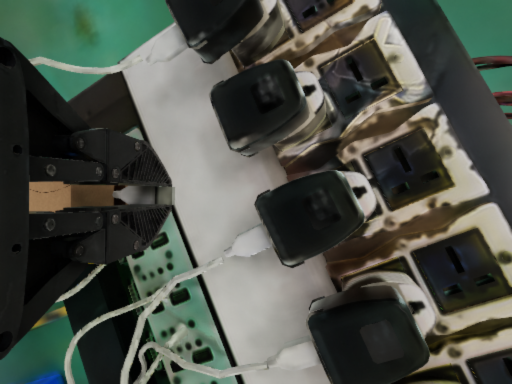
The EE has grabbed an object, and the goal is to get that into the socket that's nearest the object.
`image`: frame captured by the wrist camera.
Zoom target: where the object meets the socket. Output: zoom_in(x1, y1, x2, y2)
zoom_in(60, 140, 180, 260)
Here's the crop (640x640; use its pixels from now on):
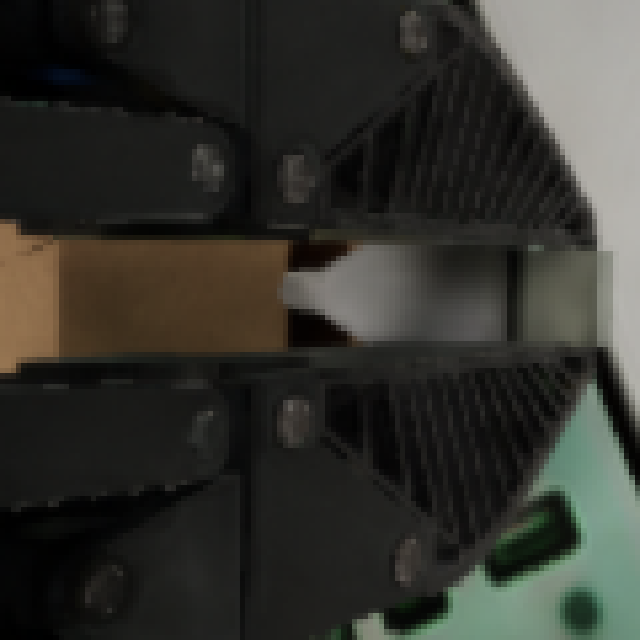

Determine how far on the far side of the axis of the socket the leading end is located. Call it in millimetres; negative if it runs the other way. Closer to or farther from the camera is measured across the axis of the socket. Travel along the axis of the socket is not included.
-9.4

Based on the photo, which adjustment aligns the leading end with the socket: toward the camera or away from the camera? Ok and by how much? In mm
Away, 9.4 mm

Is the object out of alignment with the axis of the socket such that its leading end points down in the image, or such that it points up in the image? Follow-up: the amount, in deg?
Up, 0.7°

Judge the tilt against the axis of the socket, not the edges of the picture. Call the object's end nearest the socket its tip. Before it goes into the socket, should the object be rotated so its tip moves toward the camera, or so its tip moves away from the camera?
It should be rotated so its tip moves away from the camera.

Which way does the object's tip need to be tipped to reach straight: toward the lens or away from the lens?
Away from the lens, by 5.6°.

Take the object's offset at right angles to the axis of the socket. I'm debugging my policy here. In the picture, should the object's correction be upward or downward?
Downward

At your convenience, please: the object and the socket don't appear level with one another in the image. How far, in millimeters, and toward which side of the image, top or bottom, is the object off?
Toward the top, 1.8 mm

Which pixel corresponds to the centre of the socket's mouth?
(319, 303)

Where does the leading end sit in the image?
(291, 290)

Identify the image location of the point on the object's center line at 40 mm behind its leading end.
(582, 297)

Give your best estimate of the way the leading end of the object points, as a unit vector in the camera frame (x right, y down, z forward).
[-0.99, -0.02, 0.14]

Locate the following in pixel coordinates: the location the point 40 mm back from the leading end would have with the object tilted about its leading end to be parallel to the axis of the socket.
(567, 292)

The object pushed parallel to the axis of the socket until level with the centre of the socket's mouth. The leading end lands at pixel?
(268, 290)
